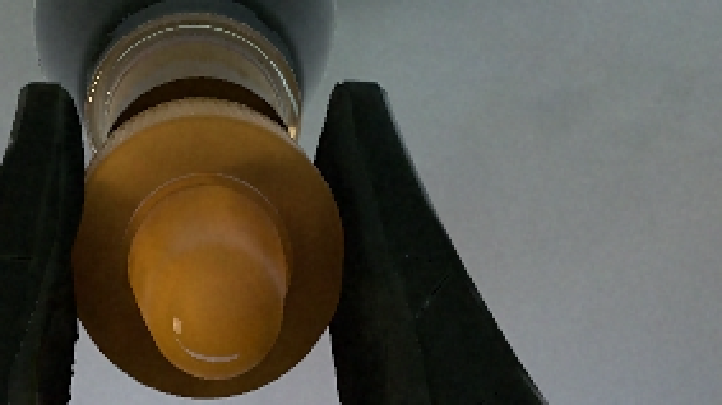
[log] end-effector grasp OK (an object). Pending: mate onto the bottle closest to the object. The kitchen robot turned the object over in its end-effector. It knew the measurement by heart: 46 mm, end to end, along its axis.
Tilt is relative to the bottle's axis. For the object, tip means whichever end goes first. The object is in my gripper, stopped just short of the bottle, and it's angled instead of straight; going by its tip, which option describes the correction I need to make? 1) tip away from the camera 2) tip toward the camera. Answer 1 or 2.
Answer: 2

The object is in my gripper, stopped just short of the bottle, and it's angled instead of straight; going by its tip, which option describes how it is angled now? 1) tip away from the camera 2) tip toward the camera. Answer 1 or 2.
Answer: 1

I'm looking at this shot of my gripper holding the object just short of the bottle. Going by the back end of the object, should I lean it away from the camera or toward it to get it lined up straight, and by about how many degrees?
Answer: Away from the camera, 16°

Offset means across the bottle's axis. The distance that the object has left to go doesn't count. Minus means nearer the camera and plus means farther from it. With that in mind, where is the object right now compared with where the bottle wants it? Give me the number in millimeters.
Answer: +3.2 mm

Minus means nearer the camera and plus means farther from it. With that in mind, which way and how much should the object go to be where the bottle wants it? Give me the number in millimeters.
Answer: -3.2 mm

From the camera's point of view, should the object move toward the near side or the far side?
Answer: Toward the near side.
